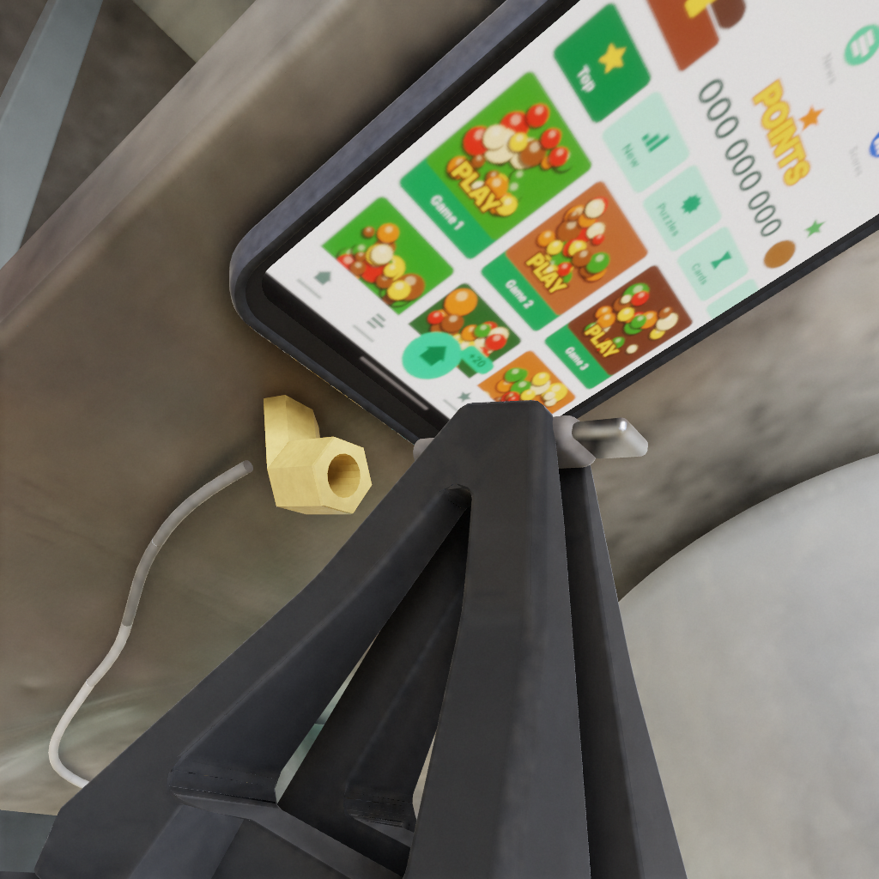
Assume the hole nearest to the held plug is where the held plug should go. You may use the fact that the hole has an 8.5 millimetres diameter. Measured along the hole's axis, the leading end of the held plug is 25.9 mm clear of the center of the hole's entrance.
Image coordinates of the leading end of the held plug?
(422, 453)
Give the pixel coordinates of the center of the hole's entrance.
(344, 475)
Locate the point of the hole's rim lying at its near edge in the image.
(327, 476)
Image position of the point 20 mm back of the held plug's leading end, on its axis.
(527, 445)
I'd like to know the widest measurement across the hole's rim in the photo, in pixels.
44 px
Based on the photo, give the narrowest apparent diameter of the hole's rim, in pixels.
32 px
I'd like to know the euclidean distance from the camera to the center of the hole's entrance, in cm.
14.0 cm
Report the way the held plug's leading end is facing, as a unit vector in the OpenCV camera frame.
[-0.77, 0.07, 0.63]
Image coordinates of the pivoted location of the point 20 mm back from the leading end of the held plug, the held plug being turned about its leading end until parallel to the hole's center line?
(526, 445)
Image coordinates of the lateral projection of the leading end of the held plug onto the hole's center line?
(448, 470)
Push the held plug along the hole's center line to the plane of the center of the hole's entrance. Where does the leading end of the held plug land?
(317, 461)
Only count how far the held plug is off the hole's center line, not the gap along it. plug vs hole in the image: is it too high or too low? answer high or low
high
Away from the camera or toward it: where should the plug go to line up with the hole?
Away from it
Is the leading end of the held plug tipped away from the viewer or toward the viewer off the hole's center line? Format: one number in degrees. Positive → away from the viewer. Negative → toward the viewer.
0
